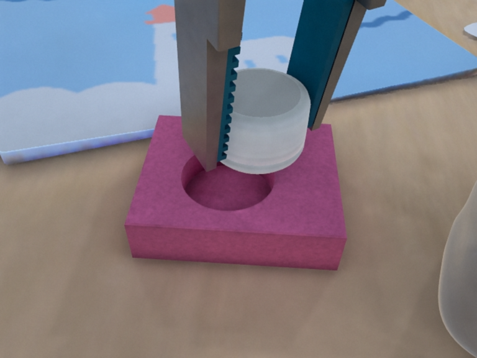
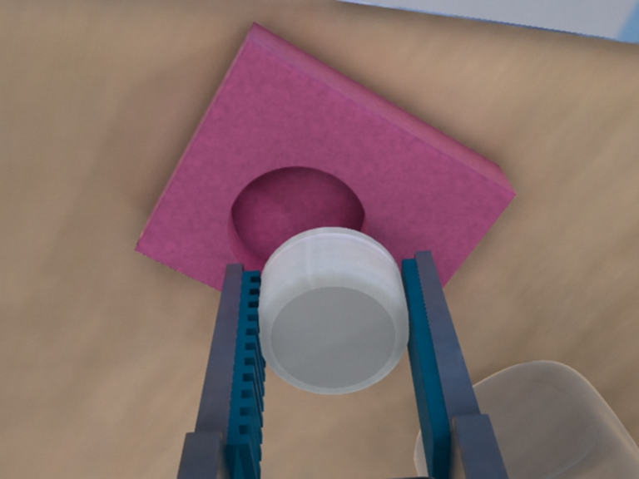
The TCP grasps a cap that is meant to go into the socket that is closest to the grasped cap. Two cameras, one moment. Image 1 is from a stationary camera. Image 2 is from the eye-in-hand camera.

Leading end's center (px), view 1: (255, 144)
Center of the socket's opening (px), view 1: (228, 175)
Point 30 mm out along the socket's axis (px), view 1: (228, 109)
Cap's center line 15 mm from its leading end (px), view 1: (257, 109)
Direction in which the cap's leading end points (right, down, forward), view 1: [-0.02, 0.70, 0.71]
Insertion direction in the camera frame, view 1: [-0.02, 0.71, 0.70]
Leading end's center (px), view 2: (330, 283)
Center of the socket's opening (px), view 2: (297, 231)
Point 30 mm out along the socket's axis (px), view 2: (295, 295)
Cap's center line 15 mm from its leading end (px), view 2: (332, 320)
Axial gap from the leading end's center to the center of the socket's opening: 16 mm
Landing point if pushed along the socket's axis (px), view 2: (328, 250)
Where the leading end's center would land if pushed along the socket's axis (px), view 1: (253, 178)
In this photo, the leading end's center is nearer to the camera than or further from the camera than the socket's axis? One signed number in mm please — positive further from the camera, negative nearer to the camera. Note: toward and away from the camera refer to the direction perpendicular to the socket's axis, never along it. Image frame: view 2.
+6
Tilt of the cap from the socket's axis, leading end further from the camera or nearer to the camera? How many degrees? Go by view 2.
1° nearer
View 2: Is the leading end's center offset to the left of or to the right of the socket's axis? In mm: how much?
8 mm right
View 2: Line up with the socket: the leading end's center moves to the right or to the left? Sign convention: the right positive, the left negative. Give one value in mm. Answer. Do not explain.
-8
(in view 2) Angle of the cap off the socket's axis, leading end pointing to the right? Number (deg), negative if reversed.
0
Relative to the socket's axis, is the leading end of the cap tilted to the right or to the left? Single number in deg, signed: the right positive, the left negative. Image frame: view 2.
0
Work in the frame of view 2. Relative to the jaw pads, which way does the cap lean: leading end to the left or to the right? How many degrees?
0°
